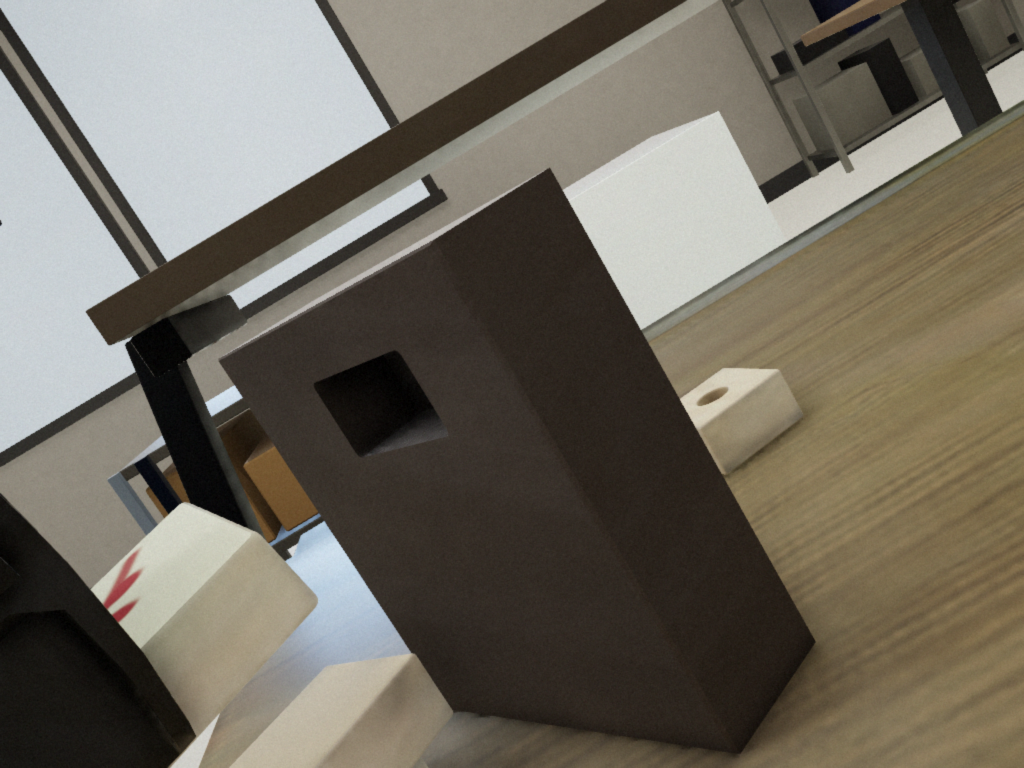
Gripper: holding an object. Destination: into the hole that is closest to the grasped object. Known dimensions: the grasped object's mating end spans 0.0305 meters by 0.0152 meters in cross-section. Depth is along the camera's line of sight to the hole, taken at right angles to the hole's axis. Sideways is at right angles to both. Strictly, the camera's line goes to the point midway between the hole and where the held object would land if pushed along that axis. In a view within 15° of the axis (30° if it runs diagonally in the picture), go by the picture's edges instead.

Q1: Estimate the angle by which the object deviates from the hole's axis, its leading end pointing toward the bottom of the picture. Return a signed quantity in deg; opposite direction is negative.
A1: -9
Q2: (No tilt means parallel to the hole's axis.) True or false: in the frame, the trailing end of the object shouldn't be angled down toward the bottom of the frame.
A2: True
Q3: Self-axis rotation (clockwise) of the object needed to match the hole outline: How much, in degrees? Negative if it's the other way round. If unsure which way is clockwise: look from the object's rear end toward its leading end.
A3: -11
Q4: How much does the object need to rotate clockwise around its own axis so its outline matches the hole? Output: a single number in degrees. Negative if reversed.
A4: -11
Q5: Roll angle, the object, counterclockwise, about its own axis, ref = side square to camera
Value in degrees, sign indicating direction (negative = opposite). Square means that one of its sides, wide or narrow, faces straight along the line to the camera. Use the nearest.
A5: -25
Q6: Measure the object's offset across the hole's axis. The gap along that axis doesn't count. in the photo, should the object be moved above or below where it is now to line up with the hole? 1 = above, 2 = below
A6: 1
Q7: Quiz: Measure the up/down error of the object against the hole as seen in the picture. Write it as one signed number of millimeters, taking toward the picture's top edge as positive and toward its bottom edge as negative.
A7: -5.5 mm
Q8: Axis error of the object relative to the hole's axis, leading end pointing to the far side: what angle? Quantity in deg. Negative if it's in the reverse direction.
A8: -8
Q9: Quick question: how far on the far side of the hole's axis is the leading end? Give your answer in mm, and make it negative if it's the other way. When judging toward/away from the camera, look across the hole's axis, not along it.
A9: -5.5
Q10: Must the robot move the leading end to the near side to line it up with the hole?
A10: No
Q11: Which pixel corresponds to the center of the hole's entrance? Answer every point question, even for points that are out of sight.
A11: (376,408)
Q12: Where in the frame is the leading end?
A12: (251,544)
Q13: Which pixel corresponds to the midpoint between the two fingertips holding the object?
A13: (93,750)
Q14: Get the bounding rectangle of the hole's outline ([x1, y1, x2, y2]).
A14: [311, 348, 450, 458]
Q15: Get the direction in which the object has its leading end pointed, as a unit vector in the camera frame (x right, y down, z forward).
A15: [0.59, -0.67, 0.45]
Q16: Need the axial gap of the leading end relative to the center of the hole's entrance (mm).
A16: 34.4
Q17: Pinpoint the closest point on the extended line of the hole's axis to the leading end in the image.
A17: (220,523)
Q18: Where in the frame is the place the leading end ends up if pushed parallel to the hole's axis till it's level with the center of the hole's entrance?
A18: (408,423)
